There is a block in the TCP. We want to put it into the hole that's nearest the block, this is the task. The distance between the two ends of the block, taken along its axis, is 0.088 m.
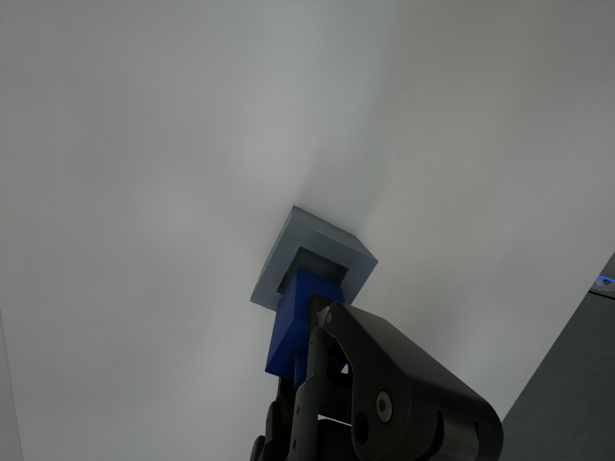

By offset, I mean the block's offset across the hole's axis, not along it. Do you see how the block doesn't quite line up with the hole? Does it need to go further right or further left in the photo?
It needs to go further right.
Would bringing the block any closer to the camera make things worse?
No
